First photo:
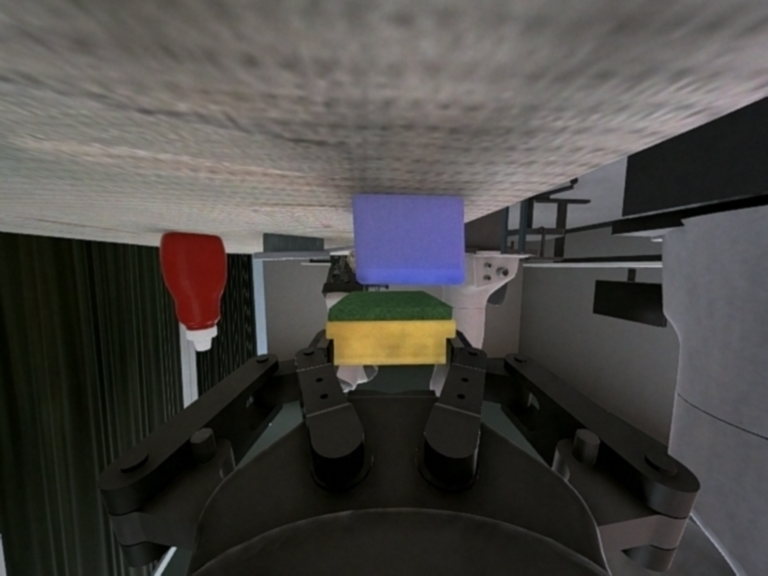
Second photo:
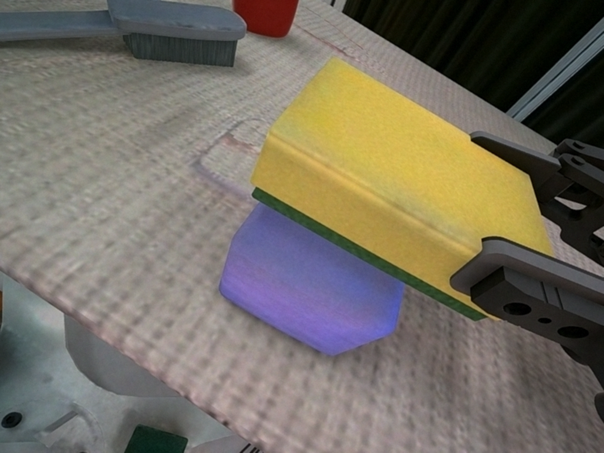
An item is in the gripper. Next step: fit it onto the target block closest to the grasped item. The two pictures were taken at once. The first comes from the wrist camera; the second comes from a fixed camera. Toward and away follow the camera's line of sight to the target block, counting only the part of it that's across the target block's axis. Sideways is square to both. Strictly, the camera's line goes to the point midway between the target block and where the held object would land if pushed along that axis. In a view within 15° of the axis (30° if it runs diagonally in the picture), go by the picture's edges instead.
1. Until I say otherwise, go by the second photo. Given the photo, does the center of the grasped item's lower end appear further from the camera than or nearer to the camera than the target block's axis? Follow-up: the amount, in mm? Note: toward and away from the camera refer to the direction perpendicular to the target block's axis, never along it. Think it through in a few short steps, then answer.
The second photo: leading end at (379, 203), target block at (341, 225)
The first photo: leading end at (388, 297), target block at (406, 282)
Let g be the gap along the axis, d the offset away from the second photo's camera, and s the offset to the right in the second photo
s ≈ 6.7 mm
In the second photo it looks 18.2 mm out along the axis: 0.72 g + 0.69 d - 0.03 s = 18.2
In the first photo it looks 11.0 mm out along the axis: 1.0 g + 0.02 d + 0.06 s = 11.0
Solving: g = 10.3 mm, d = 15.9 mm
Final answer: further, 15.9 mm
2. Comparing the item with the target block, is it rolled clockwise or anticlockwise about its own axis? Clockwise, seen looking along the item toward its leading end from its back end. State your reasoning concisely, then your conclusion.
Across its leading end, its midline runs from (283, 148) to (472, 256)
Matched to the target block, that would run from (285, 146) to (472, 260)
So it's rolled about 2° anticlockwise
Final answer: anticlockwise
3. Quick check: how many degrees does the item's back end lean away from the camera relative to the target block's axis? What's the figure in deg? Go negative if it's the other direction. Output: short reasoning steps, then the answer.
Leading end at (379, 203)
20 mm back along its center line: (408, 172)
If it were straight, that would be at (408, 171)
The difference has a component of 0.5 px nearer to the camera
At about 1.29 px/mm, that's 0.5 / 1.29 = 0.4 mm
Its back end leans asin(0.4 / 20) = 1° that way, so its leading end points further from the camera
Final answer: -1
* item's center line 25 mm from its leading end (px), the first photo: (388, 330)
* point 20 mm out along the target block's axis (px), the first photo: (405, 308)
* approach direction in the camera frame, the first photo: [0.01, -1.00, -0.09]
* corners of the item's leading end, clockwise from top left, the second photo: (309, 115), (470, 208), (477, 324), (246, 195)
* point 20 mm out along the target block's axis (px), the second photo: (364, 196)
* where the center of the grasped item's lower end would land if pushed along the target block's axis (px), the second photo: (367, 217)
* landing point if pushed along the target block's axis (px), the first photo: (388, 282)
